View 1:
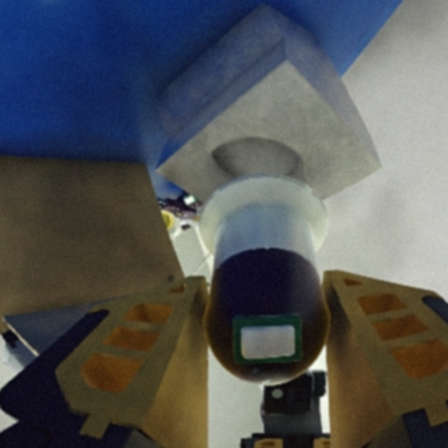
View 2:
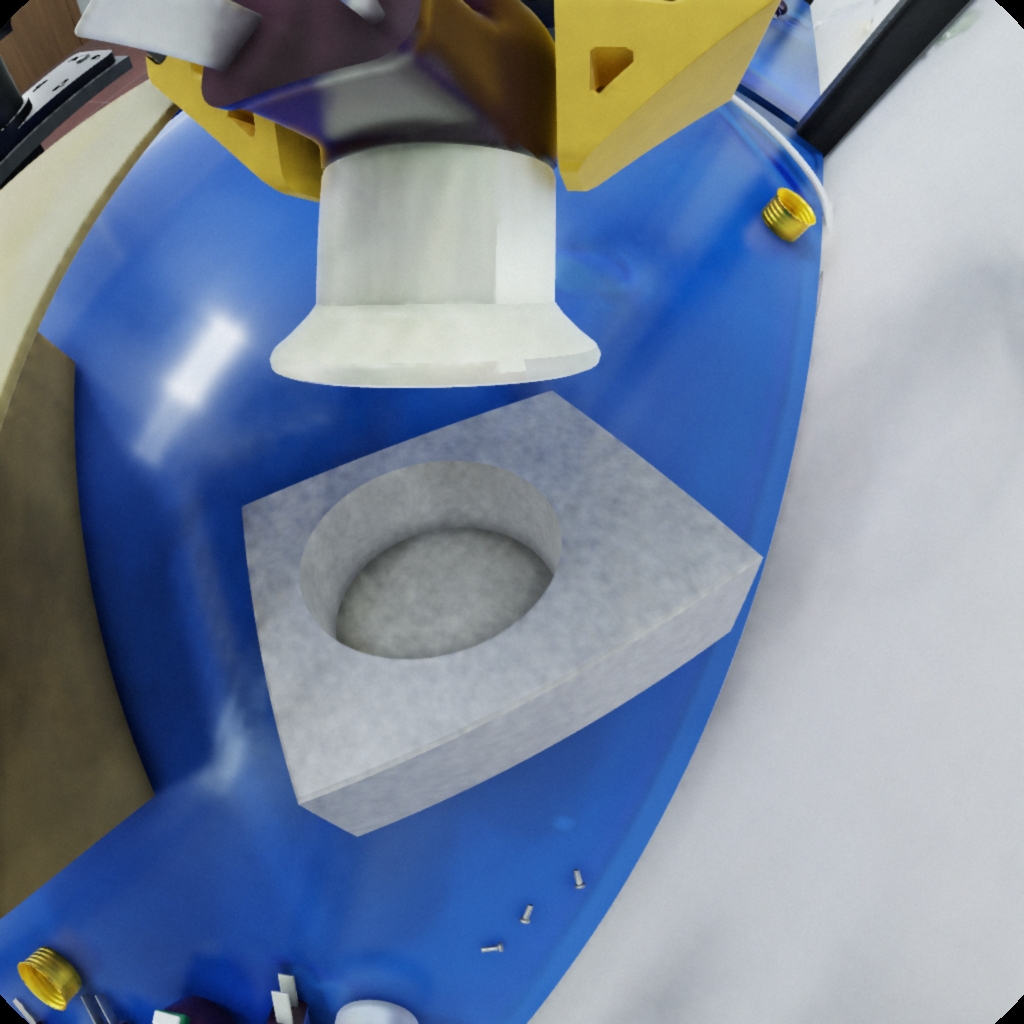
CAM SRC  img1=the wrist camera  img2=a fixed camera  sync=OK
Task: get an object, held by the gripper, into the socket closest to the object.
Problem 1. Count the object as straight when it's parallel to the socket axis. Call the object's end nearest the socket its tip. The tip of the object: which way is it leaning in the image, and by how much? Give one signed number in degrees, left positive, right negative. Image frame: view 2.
10.2°
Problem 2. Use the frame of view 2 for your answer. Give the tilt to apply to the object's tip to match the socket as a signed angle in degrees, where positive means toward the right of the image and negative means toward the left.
+10.2°
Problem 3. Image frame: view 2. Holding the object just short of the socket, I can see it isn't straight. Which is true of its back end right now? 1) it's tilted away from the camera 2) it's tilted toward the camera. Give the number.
1
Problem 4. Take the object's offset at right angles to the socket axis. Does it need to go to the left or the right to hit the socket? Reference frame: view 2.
left
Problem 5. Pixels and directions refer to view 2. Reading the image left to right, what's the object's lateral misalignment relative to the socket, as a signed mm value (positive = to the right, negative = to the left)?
+8.3 mm
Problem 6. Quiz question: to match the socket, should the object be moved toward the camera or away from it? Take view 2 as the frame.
Toward it
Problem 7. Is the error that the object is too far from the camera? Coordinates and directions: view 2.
Yes
